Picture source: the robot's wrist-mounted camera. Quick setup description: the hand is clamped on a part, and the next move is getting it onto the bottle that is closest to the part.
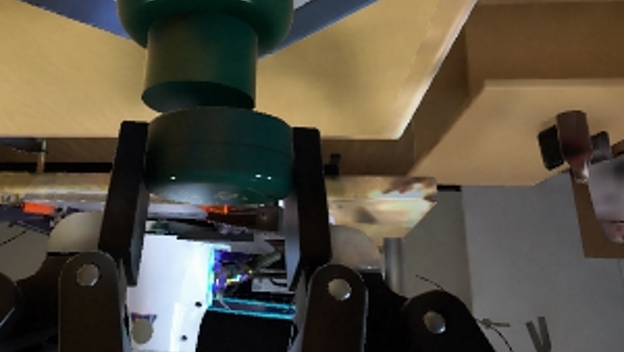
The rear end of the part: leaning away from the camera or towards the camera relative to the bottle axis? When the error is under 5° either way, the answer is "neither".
neither
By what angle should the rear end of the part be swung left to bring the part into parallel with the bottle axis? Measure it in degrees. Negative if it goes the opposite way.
1
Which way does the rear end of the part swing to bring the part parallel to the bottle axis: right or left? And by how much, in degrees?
1° left
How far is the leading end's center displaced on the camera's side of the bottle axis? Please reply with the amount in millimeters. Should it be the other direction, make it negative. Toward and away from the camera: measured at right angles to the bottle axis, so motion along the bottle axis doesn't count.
-3
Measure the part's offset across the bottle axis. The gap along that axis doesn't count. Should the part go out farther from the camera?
No
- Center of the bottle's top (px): (198, 102)
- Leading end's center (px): (220, 129)
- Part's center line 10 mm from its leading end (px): (219, 165)
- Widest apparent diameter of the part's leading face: 146 px
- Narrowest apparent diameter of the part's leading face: 42 px
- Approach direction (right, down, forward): [0.05, -0.94, 0.32]
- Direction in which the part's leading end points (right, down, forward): [0.03, -0.95, 0.31]
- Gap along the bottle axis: 6 mm
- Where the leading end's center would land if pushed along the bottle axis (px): (221, 107)
